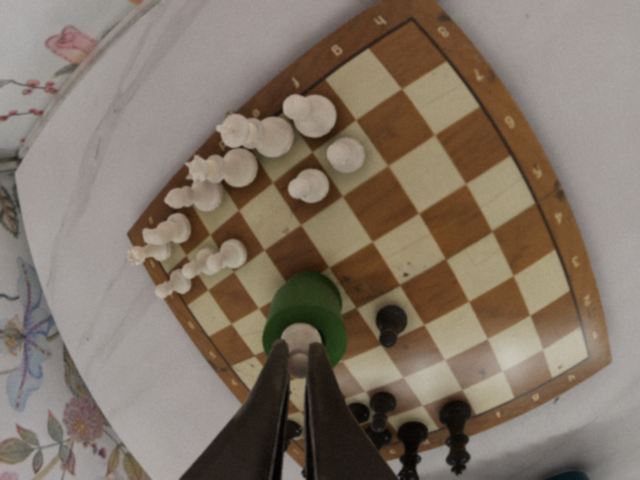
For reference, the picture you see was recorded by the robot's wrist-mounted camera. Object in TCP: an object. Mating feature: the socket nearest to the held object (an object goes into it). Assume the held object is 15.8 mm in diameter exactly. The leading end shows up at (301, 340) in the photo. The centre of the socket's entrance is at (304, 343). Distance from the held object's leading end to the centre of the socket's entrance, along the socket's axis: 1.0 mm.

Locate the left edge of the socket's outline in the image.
(283, 342)

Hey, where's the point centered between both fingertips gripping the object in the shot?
(300, 351)

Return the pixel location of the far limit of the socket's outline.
(304, 360)

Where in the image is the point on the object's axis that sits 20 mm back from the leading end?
(299, 366)

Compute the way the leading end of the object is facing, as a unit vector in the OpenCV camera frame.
[-0.04, -0.12, 0.99]

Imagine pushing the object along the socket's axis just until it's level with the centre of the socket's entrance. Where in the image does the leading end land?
(301, 339)

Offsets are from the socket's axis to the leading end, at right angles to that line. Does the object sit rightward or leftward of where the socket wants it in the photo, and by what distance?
Leftward, 1.5 mm

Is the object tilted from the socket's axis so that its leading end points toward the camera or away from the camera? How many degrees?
Away, 4°

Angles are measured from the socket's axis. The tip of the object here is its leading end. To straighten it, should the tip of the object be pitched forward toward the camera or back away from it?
The tip should be pitched forward toward the camera.

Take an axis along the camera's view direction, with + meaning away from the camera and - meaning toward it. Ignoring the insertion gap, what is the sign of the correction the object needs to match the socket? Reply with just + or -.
+
